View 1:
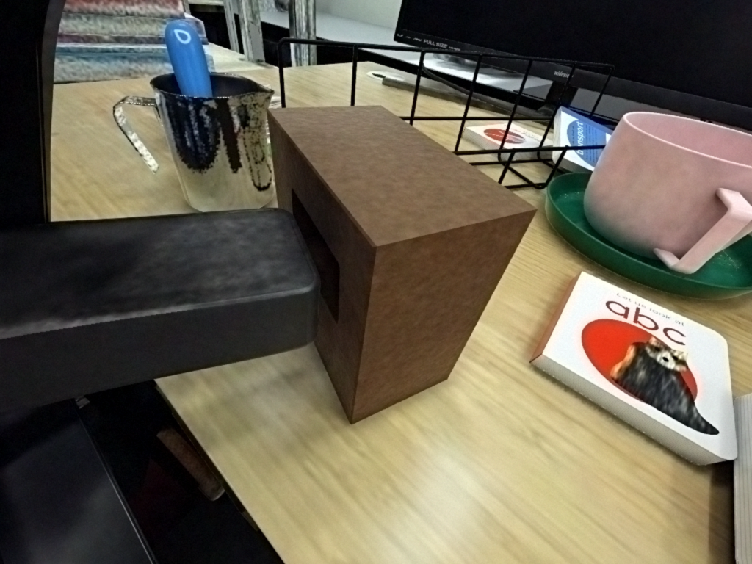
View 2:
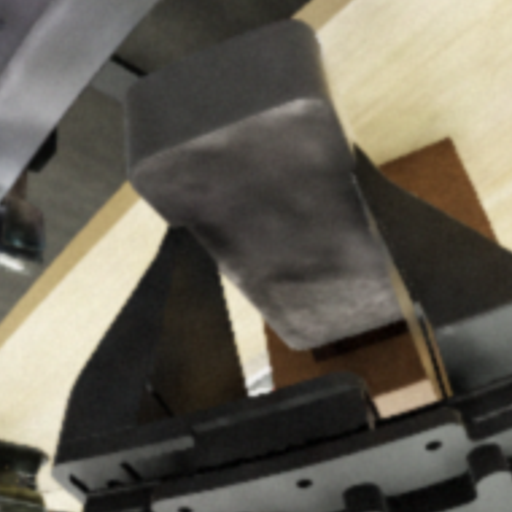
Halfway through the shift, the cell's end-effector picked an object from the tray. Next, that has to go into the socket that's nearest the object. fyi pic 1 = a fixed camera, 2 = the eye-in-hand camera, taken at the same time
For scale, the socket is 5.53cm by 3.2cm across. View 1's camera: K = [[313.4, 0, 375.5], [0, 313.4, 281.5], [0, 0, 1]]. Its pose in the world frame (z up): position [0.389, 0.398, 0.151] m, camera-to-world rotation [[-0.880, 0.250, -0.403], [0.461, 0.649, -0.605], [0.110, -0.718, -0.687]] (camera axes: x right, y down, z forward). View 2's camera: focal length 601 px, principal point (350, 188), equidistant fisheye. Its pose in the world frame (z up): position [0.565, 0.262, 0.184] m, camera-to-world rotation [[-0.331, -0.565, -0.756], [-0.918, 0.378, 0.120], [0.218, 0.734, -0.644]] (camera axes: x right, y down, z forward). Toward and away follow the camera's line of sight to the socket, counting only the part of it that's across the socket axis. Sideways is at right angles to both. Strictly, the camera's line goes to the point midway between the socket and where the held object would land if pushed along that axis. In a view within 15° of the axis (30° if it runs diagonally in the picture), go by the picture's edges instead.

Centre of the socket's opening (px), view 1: (312, 251)
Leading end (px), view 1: (307, 270)
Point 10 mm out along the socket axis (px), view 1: (288, 257)
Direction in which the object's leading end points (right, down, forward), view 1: [0.90, -0.15, 0.41]
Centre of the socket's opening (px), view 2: (369, 308)
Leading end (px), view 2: (349, 301)
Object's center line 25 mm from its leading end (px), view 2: (332, 275)
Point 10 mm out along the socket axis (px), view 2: (361, 298)
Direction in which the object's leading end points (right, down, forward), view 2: [0.24, 0.54, 0.81]
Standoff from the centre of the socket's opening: 4.6 mm
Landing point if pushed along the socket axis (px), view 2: (353, 306)
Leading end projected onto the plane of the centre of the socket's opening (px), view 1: (318, 267)

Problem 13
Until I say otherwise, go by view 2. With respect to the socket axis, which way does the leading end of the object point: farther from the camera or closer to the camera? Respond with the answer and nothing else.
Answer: Farther

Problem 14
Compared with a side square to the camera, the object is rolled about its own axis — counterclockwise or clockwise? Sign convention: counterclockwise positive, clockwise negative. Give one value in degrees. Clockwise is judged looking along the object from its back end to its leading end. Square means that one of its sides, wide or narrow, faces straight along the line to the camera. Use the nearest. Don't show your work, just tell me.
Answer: -16

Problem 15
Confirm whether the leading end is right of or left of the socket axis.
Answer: Left

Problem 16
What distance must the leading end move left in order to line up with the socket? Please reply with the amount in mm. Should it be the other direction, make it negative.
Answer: -4.7

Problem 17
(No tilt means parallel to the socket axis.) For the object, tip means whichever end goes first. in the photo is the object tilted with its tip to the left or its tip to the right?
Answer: left

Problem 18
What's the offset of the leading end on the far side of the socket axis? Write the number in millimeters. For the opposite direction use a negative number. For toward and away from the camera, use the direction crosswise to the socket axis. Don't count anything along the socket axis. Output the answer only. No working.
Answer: 5.4
